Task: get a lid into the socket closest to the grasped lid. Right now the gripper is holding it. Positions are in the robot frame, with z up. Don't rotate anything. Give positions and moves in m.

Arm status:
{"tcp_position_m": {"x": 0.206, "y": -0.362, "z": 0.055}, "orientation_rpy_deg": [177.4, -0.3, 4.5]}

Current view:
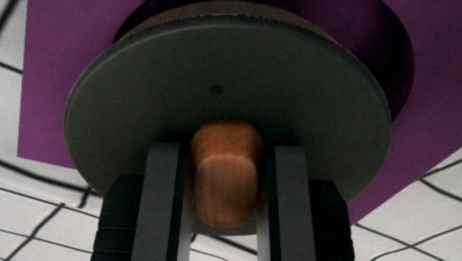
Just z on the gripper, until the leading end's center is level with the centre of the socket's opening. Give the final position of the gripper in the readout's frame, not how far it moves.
{"x": 0.206, "y": -0.362, "z": 0.052}
